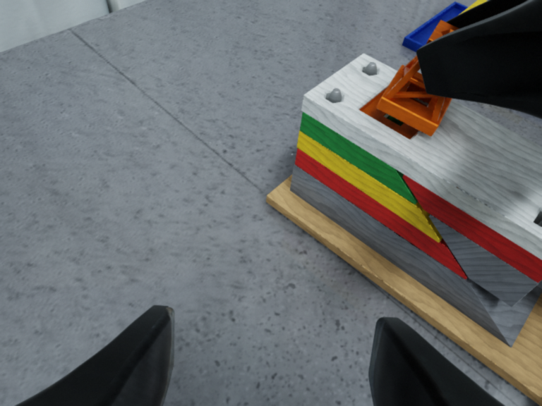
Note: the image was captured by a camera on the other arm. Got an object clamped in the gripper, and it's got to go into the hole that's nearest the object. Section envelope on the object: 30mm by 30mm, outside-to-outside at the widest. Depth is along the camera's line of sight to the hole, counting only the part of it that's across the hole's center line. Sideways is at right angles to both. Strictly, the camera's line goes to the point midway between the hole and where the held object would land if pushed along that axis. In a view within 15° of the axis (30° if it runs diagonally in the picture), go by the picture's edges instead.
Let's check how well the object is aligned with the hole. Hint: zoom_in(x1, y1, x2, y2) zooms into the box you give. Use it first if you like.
zoom_in(340, 0, 540, 200)
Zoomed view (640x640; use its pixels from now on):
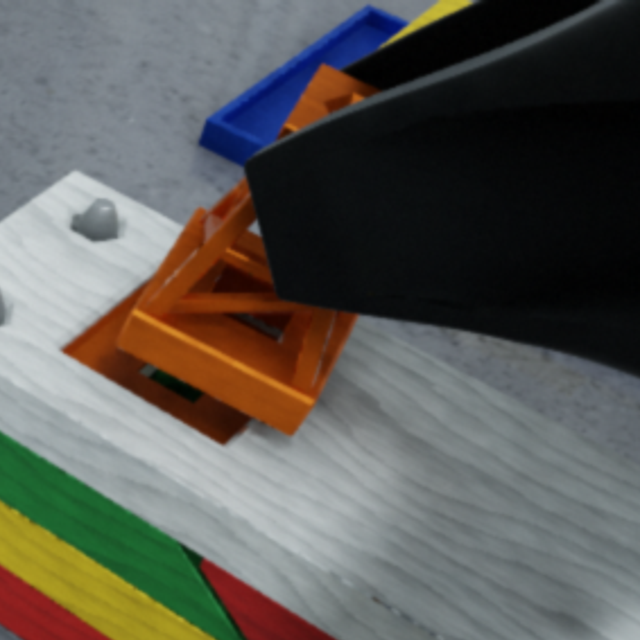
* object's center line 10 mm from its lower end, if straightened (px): (253, 285)
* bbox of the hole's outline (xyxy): [54, 261, 325, 445]
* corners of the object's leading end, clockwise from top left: (179, 242), (346, 326), (290, 440), (111, 348)
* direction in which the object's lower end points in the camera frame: [-0.16, 0.53, 0.84]
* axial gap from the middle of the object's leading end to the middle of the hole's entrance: 5.7 mm
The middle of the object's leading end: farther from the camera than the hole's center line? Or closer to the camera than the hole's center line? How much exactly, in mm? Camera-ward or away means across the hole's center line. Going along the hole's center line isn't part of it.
closer, 2.0 mm
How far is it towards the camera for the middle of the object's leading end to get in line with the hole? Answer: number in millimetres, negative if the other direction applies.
-2.0
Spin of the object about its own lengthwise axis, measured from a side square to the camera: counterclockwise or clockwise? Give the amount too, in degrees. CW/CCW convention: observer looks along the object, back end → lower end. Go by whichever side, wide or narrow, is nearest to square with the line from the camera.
counterclockwise, 1°
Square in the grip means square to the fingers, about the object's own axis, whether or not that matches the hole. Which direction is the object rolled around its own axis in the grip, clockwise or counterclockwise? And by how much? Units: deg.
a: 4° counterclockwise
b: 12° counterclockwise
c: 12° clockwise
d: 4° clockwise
b
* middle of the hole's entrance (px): (191, 347)
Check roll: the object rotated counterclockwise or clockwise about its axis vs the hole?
counterclockwise
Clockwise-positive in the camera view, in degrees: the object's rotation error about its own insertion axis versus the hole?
-12°
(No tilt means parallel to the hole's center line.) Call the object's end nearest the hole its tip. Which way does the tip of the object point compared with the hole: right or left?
Left
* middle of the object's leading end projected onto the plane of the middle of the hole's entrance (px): (220, 365)
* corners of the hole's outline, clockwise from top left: (54, 345), (160, 261), (325, 349), (225, 445)
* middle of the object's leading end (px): (232, 337)
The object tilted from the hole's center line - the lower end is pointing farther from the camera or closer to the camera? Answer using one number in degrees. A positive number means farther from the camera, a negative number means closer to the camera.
3
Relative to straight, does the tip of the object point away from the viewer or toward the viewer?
away
